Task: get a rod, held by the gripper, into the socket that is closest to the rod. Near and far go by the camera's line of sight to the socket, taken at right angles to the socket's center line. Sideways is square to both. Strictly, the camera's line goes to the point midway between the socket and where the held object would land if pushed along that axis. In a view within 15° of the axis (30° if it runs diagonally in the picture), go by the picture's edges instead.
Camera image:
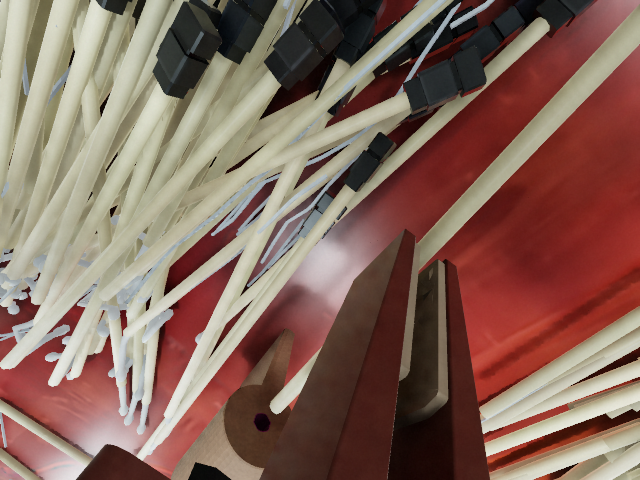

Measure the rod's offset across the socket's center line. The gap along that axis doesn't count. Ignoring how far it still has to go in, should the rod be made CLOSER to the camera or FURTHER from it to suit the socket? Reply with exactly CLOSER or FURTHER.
CLOSER
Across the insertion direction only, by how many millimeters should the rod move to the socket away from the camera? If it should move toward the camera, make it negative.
-2.8 mm
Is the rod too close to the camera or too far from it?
Too far
